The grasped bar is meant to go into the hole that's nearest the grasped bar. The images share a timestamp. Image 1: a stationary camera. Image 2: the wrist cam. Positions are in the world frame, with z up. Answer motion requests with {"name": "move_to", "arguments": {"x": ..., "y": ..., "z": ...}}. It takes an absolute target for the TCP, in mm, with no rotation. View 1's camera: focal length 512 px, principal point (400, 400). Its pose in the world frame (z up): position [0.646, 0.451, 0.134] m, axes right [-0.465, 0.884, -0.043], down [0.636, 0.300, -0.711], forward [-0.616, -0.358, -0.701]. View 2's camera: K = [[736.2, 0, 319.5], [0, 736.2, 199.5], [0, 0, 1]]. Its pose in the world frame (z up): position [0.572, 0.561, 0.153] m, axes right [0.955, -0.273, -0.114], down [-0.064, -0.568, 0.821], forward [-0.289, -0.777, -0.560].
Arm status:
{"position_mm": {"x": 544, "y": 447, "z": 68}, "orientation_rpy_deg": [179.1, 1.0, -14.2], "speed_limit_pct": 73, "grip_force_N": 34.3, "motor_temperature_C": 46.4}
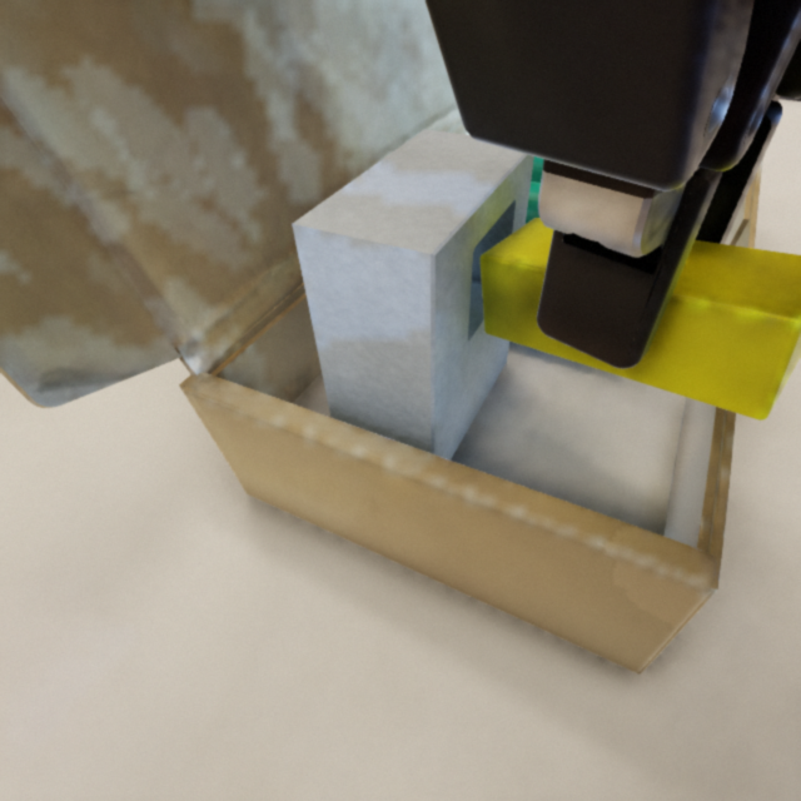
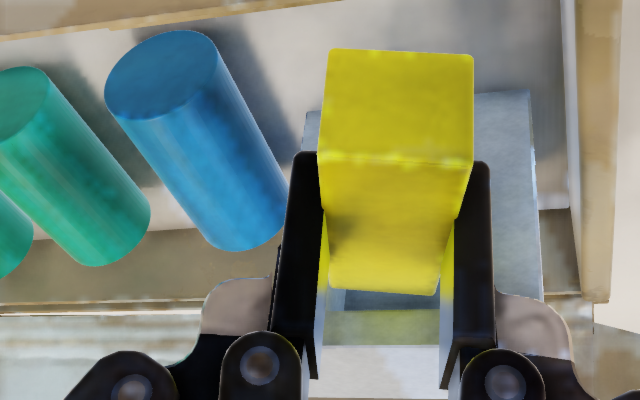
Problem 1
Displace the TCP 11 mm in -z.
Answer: {"name": "move_to", "arguments": {"x": 544, "y": 447, "z": 57}}

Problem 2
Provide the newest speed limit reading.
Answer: 73%
